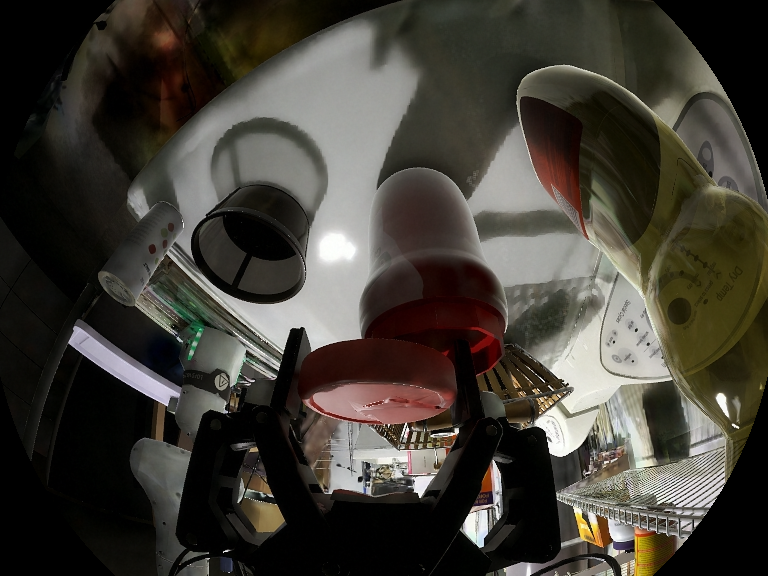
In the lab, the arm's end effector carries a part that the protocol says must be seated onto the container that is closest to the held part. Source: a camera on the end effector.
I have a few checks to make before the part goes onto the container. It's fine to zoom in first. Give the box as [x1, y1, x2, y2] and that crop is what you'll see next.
[190, 130, 580, 520]
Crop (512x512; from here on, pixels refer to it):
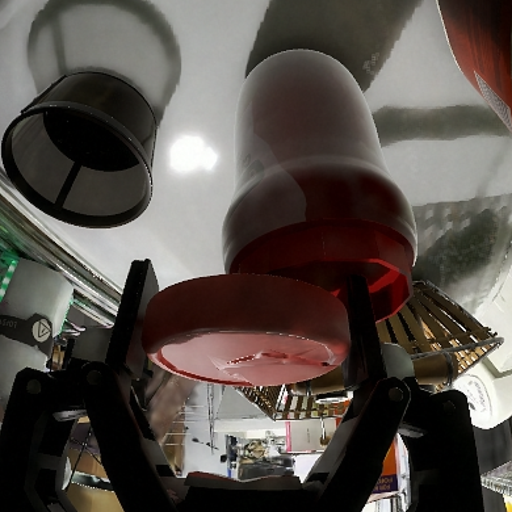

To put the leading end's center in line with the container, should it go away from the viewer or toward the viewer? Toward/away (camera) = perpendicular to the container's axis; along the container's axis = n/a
Toward

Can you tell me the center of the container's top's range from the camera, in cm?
11.7 cm

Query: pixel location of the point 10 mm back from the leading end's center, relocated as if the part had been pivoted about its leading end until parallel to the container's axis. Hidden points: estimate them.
(245, 353)

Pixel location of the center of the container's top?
(325, 306)

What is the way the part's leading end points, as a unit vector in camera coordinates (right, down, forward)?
[0.01, -0.74, 0.67]

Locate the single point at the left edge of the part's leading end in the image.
(151, 324)

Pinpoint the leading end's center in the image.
(246, 324)

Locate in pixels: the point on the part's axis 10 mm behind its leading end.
(245, 353)

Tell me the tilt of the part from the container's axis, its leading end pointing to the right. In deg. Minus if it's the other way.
-0.2

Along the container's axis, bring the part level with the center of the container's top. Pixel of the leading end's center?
(246, 313)

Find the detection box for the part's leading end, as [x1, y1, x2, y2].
[146, 272, 346, 356]

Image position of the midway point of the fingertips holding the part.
(249, 263)

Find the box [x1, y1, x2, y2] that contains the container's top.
[235, 257, 414, 337]

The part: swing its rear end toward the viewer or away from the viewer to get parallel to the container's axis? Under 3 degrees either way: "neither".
neither
